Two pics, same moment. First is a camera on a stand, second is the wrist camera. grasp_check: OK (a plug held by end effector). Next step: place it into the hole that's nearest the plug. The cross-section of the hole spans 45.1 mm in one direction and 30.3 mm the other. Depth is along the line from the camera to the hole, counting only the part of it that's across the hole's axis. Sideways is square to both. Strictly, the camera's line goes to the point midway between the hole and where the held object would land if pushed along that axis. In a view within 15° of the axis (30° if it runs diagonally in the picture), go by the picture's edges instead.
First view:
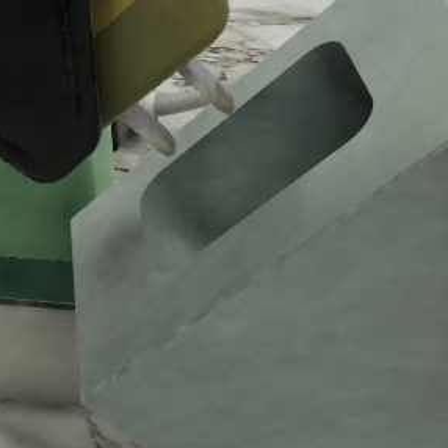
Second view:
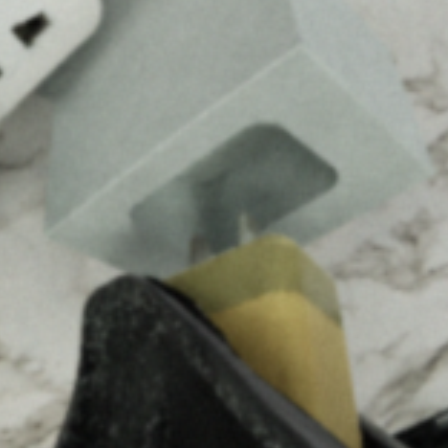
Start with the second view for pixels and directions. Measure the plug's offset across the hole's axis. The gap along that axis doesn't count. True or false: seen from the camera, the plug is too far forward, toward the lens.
True
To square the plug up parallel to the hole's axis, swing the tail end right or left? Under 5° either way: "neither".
neither
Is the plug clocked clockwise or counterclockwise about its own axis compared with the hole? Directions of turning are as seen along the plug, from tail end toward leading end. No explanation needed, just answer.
clockwise
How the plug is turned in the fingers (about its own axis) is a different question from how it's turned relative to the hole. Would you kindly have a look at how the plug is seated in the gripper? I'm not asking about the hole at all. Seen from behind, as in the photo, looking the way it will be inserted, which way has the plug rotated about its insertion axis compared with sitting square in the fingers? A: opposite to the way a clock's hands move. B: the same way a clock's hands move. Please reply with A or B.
B
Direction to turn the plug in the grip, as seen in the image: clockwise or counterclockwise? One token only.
counterclockwise
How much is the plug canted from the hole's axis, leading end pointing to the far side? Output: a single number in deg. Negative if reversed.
0.7
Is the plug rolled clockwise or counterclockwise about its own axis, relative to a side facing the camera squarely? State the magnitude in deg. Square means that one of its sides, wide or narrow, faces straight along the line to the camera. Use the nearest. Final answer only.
counterclockwise, 31.5°
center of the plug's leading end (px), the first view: x=201, y=128
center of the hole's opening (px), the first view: x=243, y=158
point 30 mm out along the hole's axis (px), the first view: x=123, y=46
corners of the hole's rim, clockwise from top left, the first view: x=137, y=190, x=334, y=30, x=382, y=116, x=151, y=287
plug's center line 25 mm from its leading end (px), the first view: x=98, y=34
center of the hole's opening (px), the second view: x=232, y=197
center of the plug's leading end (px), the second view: x=222, y=226
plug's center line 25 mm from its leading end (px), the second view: x=230, y=325
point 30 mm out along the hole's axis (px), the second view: x=246, y=311
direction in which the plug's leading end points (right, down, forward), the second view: [-0.05, -0.85, 0.52]
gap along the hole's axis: 8 mm
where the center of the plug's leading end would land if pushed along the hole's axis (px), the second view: x=219, y=197
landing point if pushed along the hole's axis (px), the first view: x=233, y=157
